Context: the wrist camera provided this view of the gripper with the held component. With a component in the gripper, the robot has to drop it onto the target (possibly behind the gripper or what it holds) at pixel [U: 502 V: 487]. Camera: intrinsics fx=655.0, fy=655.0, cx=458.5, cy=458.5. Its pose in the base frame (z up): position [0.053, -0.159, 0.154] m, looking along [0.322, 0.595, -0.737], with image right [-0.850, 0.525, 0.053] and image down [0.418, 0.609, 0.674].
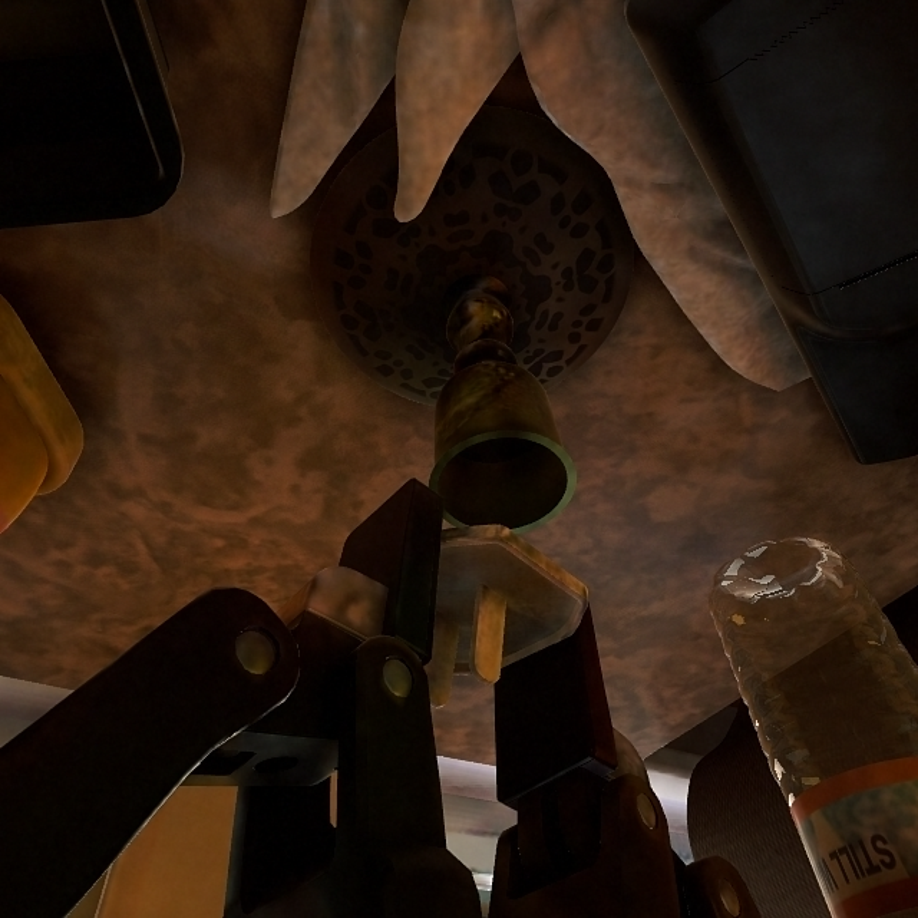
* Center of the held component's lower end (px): [469, 599]
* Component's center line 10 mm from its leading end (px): [463, 646]
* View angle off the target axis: 45.4°
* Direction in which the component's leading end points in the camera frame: [0.11, -0.66, 0.75]
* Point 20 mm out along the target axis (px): [513, 567]
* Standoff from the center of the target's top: 0.0188 m
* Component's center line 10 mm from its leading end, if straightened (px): [472, 647]
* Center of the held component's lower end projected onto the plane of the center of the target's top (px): [463, 525]
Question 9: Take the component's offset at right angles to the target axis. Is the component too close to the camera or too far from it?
Too far
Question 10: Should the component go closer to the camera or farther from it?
Closer
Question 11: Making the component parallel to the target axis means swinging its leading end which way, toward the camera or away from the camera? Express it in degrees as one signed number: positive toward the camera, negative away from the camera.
+2.1
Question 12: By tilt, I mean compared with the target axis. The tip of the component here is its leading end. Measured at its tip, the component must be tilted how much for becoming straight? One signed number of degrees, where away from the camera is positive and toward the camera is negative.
-2.1°
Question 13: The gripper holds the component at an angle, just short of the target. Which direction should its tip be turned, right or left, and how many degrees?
Left, 9.5 degrees
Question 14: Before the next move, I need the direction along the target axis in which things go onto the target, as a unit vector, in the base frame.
[0.00, 0.00, -1.00]
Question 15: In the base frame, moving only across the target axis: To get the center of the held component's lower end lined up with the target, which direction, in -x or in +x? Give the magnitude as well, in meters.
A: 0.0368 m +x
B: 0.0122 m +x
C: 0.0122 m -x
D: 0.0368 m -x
C
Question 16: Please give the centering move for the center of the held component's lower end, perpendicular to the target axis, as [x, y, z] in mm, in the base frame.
[-12.2, -5.1, 0.0]
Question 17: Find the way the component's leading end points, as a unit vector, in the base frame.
[-0.13, 0.11, -0.99]
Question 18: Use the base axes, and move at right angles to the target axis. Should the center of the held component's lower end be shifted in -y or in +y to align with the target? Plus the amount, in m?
0.0051 m -y
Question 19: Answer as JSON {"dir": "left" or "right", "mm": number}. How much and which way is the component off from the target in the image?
{"dir": "left", "mm": 8.8}
